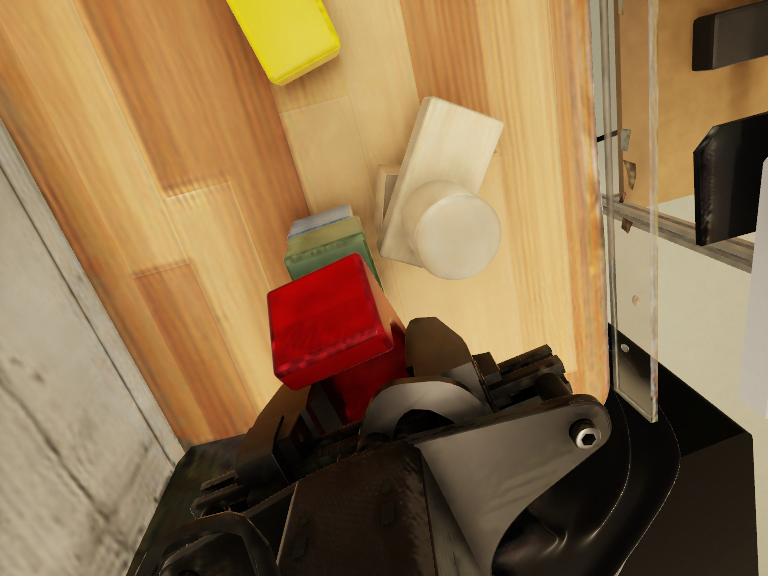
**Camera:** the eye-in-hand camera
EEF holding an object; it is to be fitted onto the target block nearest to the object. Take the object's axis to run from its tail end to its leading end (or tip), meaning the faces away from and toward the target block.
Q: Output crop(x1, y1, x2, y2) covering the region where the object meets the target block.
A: crop(80, 140, 470, 530)
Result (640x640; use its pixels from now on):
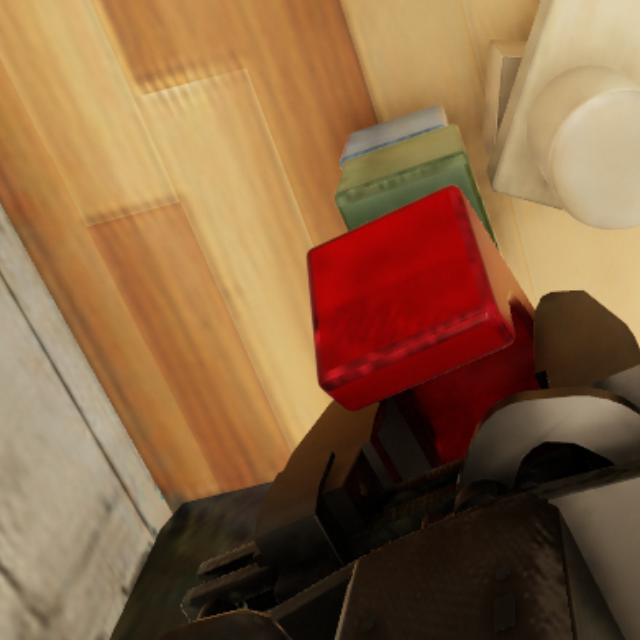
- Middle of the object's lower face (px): x=446, y=302
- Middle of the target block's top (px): x=446, y=295
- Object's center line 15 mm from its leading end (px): x=461, y=362
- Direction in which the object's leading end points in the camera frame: [-0.24, -0.71, 0.66]
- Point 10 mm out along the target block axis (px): x=448, y=315
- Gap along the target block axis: 17.2 mm
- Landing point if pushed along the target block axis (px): x=443, y=267
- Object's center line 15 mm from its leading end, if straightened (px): x=450, y=338
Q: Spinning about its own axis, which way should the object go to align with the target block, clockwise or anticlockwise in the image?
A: It should go clockwise.
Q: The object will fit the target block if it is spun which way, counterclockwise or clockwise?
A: clockwise
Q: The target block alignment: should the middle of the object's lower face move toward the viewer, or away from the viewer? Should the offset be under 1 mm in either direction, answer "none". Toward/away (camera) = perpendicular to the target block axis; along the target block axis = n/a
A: Away
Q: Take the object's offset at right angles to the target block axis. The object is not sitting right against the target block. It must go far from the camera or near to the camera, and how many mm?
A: Far from the camera, by 7.0 mm.
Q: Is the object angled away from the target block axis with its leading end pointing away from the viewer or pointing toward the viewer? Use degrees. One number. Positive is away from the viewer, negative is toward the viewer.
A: -25
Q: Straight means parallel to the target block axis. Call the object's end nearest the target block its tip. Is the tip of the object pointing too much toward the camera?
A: Yes
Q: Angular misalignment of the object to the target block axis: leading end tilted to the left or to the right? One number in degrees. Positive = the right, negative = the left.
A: -7
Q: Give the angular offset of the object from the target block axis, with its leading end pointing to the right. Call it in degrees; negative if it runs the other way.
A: -7
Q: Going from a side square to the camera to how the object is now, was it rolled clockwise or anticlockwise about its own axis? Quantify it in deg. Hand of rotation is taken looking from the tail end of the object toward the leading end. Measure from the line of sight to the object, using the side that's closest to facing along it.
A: Anticlockwise, 15°
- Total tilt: 26°
